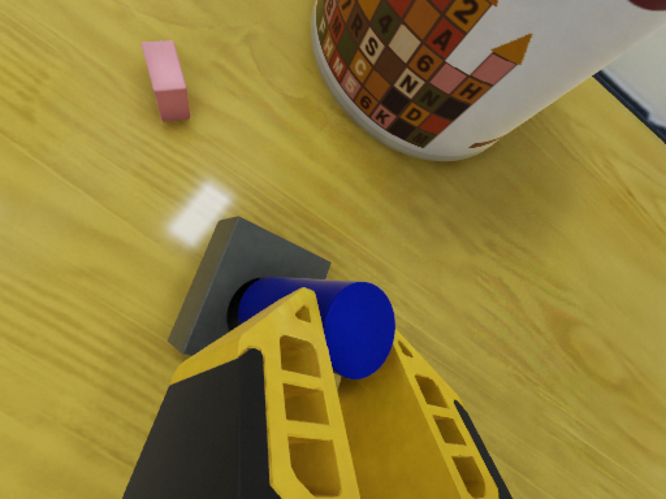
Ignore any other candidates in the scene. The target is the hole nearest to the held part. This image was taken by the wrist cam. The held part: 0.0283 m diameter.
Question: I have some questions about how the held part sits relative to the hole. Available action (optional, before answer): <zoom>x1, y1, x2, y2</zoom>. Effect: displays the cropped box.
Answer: <zoom>180, 210, 390, 420</zoom>
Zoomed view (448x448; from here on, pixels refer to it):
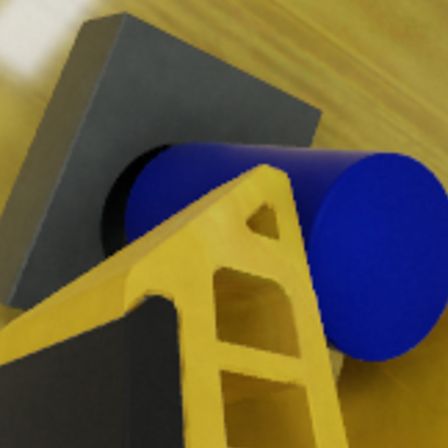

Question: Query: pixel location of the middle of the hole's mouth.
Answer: (176, 221)

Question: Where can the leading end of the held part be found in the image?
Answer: (191, 214)

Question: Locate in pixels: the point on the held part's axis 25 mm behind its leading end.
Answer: (260, 228)

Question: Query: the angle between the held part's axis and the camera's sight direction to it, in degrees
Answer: 28.7

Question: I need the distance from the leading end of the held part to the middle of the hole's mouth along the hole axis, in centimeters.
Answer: 0.49

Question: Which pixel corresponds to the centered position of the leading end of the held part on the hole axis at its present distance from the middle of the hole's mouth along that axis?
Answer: (187, 224)

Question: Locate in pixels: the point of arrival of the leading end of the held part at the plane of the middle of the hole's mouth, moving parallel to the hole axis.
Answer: (180, 211)

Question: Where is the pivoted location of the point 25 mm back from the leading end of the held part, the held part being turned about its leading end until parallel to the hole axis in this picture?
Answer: (258, 232)

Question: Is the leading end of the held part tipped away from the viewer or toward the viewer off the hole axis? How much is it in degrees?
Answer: 0.6° toward

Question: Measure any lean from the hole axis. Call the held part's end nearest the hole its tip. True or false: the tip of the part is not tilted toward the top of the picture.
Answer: True

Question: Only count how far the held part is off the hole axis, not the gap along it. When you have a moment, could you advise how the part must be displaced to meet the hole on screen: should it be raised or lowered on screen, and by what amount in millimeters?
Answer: Lowered, 2.1 mm

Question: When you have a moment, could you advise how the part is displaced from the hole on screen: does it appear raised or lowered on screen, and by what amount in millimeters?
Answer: Raised, 2.1 mm
